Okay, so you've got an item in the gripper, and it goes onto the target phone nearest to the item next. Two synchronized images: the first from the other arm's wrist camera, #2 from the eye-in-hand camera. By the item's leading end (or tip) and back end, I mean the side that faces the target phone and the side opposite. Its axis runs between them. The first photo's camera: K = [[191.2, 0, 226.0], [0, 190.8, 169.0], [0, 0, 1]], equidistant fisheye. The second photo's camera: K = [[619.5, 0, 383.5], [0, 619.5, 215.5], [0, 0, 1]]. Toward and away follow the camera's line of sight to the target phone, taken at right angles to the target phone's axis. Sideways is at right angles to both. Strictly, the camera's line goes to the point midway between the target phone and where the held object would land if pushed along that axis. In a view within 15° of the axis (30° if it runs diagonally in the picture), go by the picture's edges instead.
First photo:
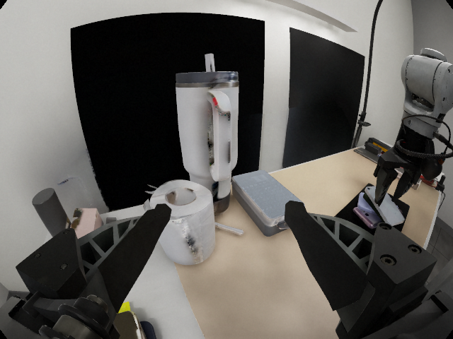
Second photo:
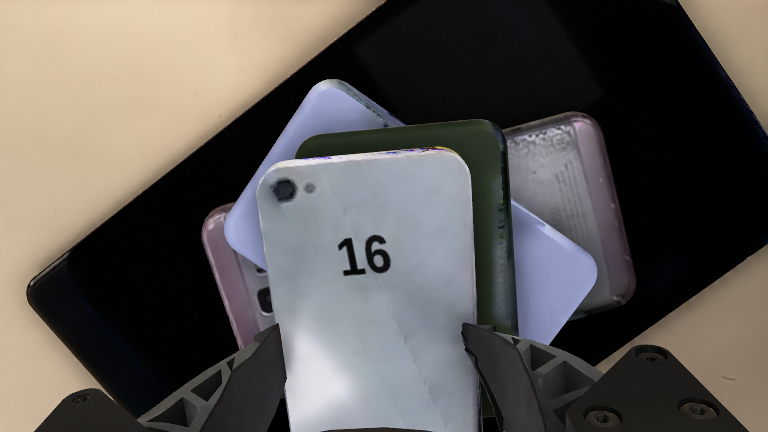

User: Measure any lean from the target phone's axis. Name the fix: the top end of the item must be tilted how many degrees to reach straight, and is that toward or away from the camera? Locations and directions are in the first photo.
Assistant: 5 degrees away from the camera
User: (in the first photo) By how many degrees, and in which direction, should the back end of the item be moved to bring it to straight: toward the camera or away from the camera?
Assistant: 5°, away from the camera
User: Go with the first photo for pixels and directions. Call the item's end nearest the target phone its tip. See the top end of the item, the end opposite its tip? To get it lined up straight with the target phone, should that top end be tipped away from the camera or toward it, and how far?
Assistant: Away from the camera, 5 degrees.
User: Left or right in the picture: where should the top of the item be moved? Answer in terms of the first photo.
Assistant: Left
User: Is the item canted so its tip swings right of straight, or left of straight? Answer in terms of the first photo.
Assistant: Left
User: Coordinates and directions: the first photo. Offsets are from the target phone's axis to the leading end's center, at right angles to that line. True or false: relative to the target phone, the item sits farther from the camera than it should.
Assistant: False
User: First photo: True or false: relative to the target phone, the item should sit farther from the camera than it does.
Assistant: True
